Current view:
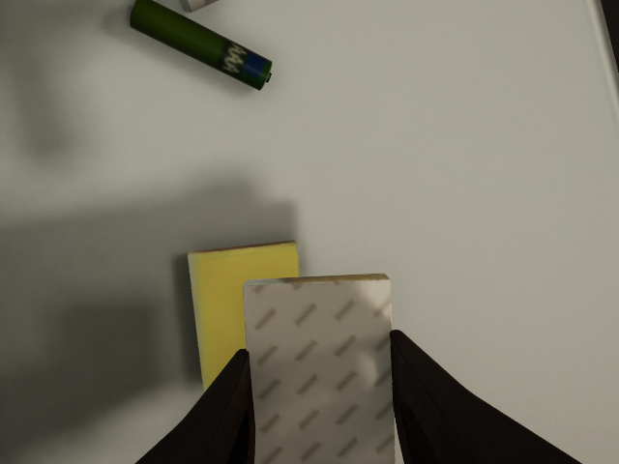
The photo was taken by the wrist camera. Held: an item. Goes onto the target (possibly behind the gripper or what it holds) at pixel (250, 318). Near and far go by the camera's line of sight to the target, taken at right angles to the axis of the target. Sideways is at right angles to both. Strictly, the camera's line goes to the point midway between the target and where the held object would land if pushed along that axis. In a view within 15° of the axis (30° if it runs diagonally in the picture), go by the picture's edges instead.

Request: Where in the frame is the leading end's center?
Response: (320, 368)
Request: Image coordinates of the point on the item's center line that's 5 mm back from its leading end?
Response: (320, 376)
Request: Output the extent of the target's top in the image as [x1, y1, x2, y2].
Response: [187, 243, 307, 392]
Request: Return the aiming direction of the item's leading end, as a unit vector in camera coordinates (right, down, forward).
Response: [0.00, -0.10, 0.99]
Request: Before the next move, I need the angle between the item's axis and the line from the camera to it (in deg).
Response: 23 degrees
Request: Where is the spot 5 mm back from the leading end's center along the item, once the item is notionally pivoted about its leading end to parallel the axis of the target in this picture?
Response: (325, 376)
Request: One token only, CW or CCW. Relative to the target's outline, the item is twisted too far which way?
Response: CW
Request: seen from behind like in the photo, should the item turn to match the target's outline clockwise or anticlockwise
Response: anticlockwise
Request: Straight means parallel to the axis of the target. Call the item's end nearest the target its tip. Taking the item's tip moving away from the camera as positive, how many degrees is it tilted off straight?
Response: 8°
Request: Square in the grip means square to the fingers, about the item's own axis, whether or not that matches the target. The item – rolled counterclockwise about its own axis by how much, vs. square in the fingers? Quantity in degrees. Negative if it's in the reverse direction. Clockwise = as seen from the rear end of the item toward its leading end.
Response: -1
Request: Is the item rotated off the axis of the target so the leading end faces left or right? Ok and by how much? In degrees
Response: Right, 12 degrees
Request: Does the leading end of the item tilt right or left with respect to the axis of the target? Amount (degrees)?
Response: Right, 12 degrees
